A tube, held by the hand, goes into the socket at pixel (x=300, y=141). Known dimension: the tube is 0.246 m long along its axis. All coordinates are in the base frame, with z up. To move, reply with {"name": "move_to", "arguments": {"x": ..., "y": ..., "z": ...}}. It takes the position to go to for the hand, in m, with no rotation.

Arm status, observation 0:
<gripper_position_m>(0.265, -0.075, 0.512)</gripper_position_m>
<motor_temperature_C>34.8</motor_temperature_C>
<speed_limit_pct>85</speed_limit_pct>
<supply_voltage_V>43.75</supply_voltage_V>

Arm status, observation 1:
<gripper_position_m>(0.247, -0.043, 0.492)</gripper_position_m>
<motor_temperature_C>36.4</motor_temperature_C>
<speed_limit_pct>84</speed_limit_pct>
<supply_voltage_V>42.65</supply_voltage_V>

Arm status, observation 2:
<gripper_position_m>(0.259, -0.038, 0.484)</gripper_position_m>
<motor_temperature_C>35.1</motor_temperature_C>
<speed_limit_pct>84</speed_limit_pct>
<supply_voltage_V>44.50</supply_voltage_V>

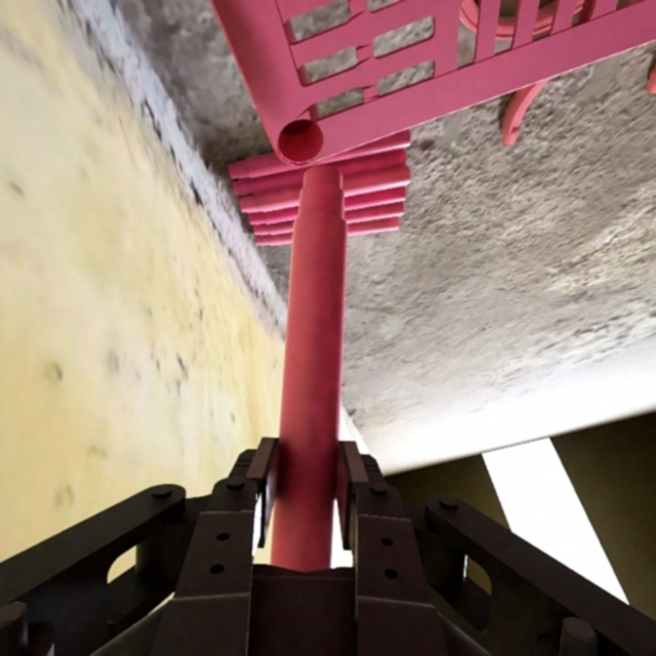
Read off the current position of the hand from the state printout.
(0.259, -0.038, 0.484)
